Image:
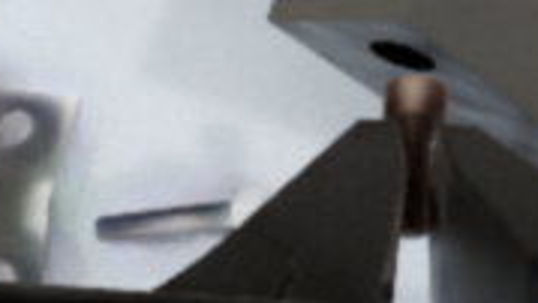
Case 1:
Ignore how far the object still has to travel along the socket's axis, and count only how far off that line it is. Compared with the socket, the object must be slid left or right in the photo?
Left
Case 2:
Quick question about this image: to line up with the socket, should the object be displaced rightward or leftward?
It should be displaced leftward.
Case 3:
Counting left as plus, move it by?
2 mm
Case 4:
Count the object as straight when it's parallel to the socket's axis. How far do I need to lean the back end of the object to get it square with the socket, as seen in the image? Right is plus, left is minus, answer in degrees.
-15°
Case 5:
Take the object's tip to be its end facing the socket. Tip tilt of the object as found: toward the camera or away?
As found, the tip is tilted 6° away from the camera.
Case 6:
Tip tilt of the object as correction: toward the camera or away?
As correction, the tip should be tilted 6° toward the camera.
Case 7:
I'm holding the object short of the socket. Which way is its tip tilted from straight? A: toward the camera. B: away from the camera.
B
